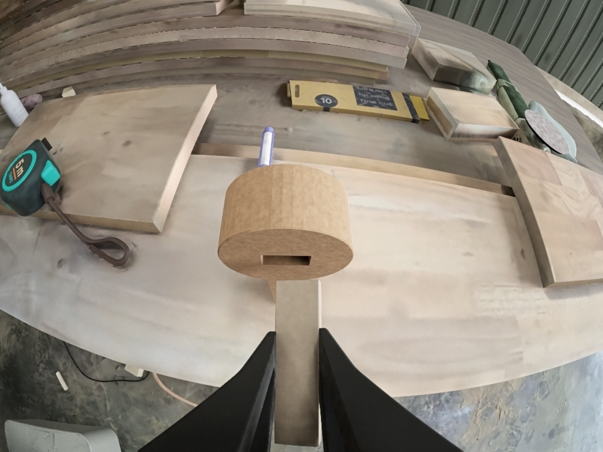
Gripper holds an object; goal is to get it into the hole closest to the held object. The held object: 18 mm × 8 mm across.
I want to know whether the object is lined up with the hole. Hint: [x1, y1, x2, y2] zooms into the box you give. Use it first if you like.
[210, 210, 420, 420]
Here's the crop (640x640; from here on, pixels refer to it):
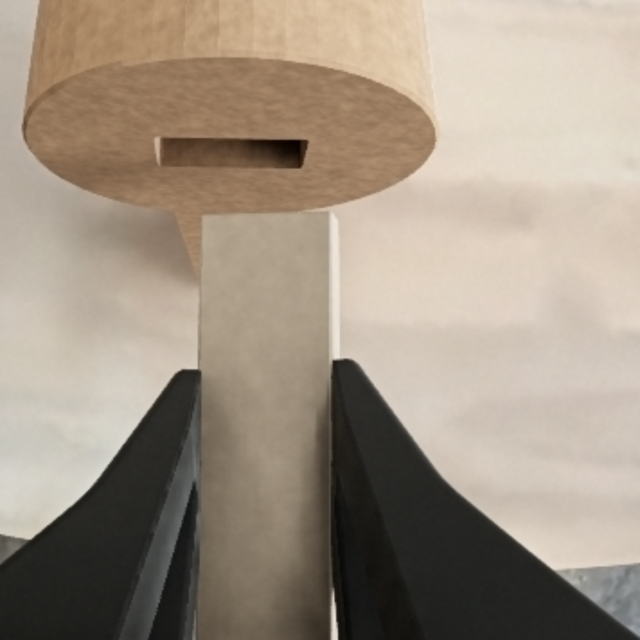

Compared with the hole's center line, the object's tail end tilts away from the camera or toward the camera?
away

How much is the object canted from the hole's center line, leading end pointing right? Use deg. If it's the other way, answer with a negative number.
0.8

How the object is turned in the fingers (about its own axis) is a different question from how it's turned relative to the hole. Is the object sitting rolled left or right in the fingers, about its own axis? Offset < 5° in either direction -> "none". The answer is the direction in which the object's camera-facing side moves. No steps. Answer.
left

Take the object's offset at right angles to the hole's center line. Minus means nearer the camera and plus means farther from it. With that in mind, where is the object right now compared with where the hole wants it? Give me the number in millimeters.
+2 mm

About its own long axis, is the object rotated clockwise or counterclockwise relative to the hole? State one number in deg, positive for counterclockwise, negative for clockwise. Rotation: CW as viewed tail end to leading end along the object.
14.2
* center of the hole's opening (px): (230, 153)
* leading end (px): (270, 217)
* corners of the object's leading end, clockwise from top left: (200, 213), (332, 209), (338, 220), (214, 223)
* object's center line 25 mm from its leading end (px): (269, 398)
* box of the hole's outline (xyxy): [153, 136, 309, 168]
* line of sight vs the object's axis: 79.7°
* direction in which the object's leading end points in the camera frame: [0.00, -0.93, 0.37]
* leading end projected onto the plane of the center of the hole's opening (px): (270, 158)
